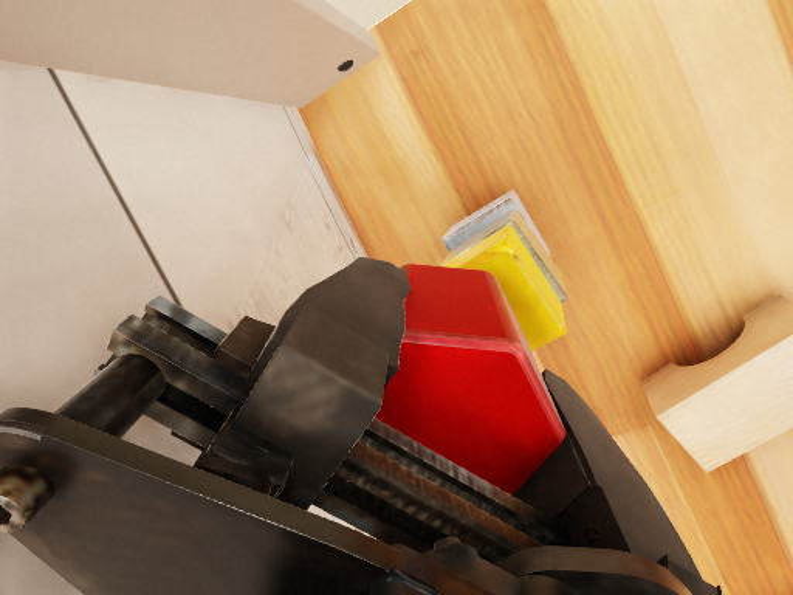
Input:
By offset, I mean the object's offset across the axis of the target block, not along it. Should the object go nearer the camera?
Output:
Yes
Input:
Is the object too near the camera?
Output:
No
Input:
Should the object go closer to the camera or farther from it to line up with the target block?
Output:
Closer
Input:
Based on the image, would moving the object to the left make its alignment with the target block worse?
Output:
Yes
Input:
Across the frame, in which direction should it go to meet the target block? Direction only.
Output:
right
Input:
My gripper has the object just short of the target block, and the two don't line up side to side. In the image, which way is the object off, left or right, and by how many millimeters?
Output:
Left, 9.2 mm
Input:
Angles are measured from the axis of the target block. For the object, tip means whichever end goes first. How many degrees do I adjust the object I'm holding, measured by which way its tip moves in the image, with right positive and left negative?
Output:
11°
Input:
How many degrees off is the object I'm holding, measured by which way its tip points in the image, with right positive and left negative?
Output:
-11°
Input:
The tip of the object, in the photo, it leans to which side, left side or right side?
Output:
left
